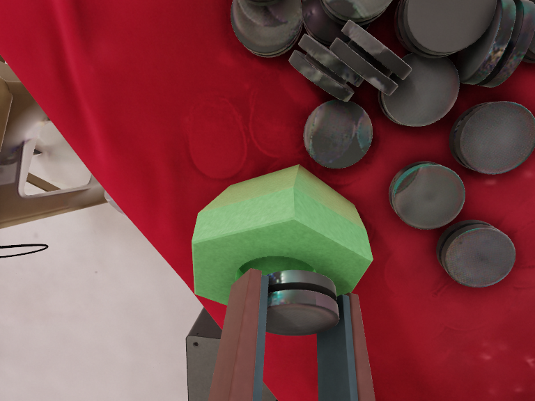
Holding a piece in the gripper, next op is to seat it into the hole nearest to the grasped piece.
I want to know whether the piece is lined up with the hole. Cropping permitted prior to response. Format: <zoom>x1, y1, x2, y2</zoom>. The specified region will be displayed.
<zoom>230, 150, 440, 360</zoom>
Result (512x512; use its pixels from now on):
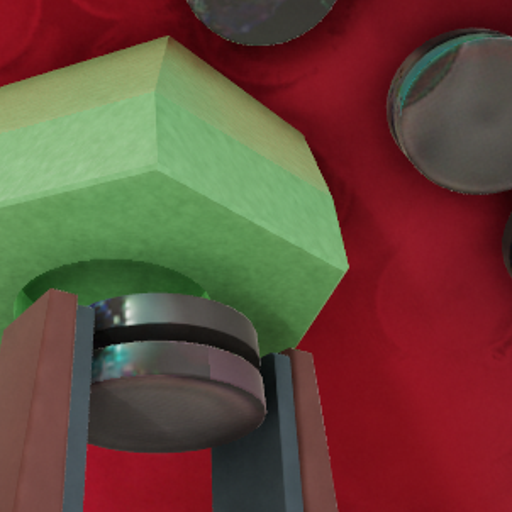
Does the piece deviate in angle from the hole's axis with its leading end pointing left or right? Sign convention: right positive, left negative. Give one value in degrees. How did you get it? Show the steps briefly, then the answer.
Leading end at (155,340)
10 mm back along its center line: (157,400)
If it were straight, that would be at (157,398)
The difference has a component of 0.2 px right
At about 6.43 px/mm, that's 0.2 / 6.43 = 0.0 mm
Its rear end leans asin(0.0 / 10) = 0° that way
So: 0
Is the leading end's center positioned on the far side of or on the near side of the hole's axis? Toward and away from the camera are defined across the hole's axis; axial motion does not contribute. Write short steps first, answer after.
Leading end at (155,340), hole at (113,315)
Gap along the axis ≈ 8.1 mm
Pushed straight in, it lands at (153,297)
Its miss has a component of 18.0 px to the near side
Scale that way ≈ 3.01 px/mm
Offset = 18.0 / 3.01 = 6.0 mm
So: near side
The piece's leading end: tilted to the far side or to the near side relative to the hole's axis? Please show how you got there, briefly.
If it were straight, the piece would be seen about 62° from end-on
It's seen about 65° from end-on
Its rear end leans 65 - 62 = 3° to the far side, so its leading end points to the near side
So: near side
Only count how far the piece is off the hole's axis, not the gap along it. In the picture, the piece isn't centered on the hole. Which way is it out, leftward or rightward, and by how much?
Rightward, 7.1 mm
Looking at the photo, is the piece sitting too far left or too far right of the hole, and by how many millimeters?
Too far right, 7.1 mm
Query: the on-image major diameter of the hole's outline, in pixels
200
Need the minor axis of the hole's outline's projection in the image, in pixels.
104
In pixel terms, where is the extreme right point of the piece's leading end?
(256,339)
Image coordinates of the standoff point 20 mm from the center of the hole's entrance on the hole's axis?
(112,426)
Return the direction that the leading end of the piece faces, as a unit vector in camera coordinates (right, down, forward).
[0.02, -0.76, 0.65]
